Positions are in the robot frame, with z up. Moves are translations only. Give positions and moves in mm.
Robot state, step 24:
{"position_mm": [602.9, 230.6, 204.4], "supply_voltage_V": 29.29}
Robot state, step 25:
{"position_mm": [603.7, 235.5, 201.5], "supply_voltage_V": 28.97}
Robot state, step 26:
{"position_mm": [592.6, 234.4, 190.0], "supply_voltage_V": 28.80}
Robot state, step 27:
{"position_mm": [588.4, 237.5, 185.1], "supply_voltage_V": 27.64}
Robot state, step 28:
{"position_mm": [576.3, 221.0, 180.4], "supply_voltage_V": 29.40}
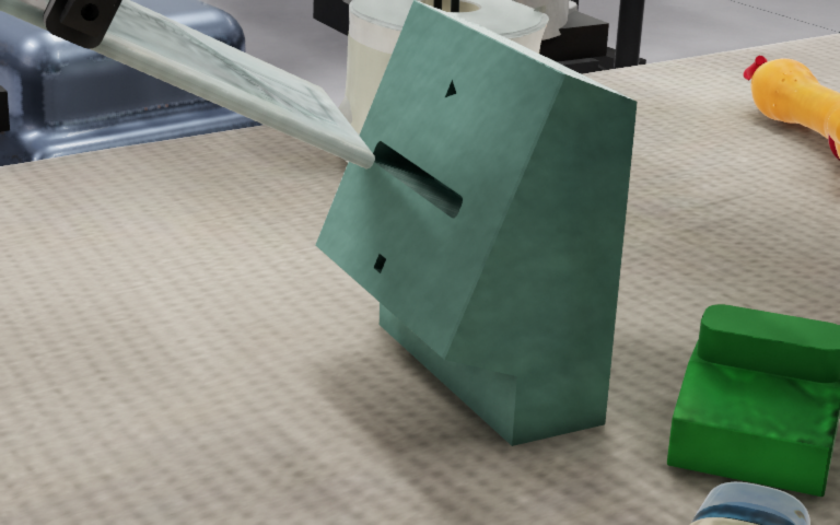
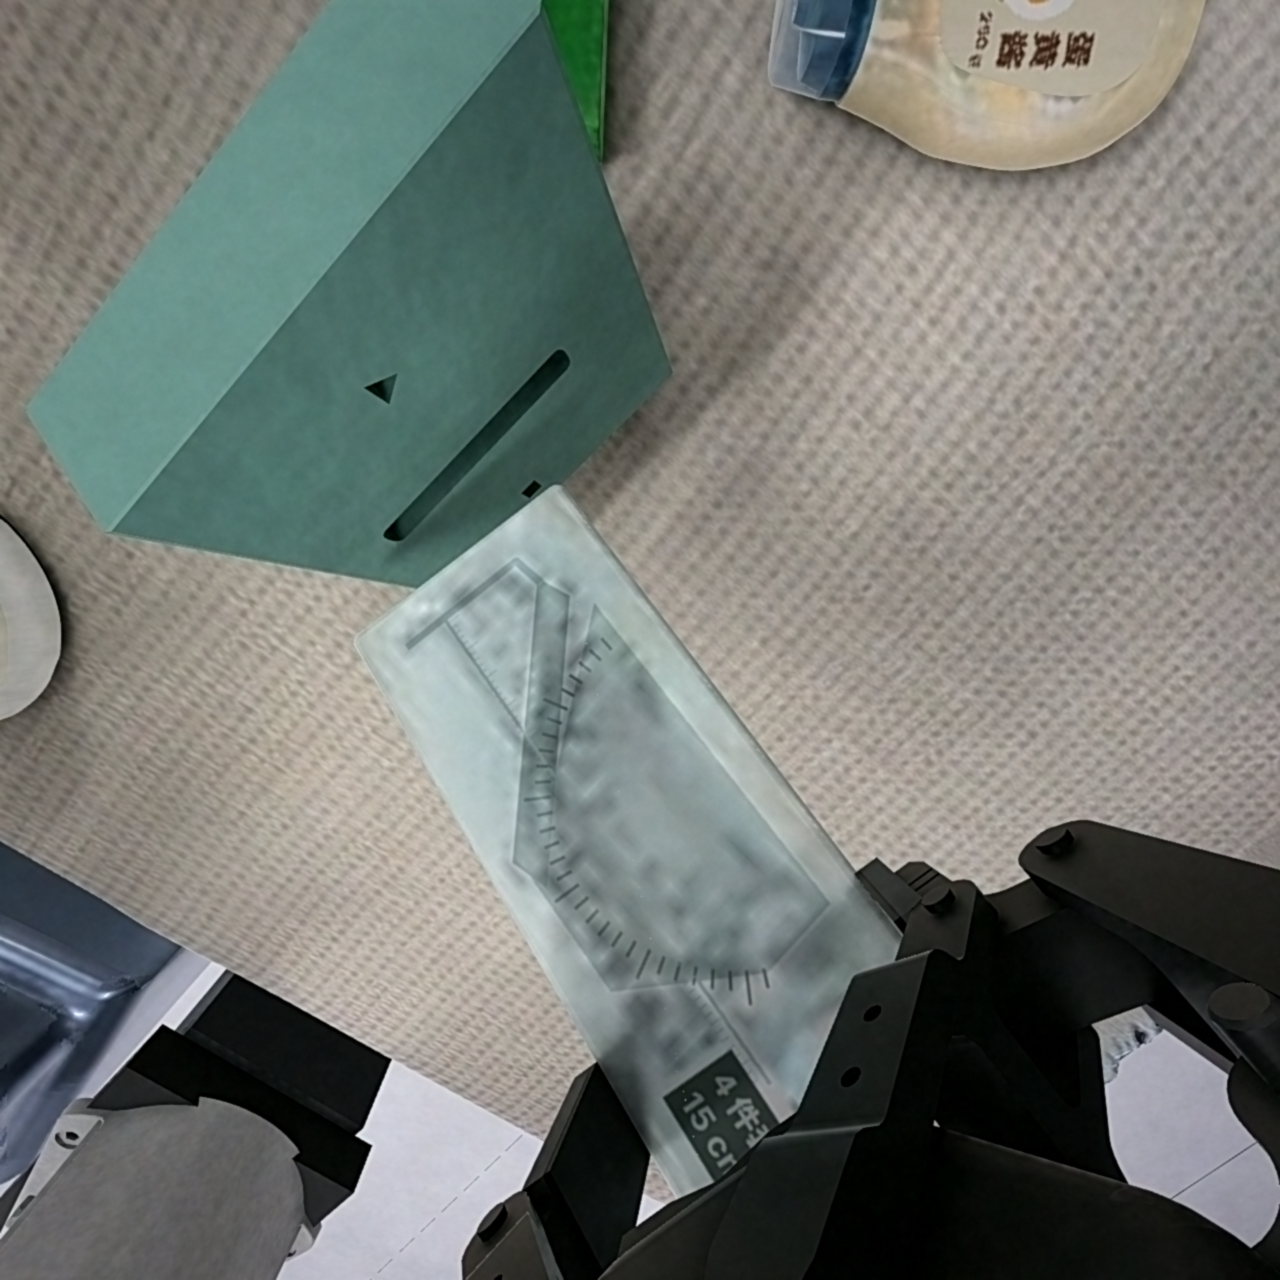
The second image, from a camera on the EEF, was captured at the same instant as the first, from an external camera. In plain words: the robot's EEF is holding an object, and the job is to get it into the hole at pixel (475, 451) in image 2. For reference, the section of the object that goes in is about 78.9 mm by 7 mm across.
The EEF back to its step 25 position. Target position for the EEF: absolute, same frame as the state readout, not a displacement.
[603.7, 235.5, 201.5]

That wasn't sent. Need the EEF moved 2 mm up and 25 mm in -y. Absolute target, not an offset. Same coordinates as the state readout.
[576.3, 196.0, 182.4]

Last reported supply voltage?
29.40 V
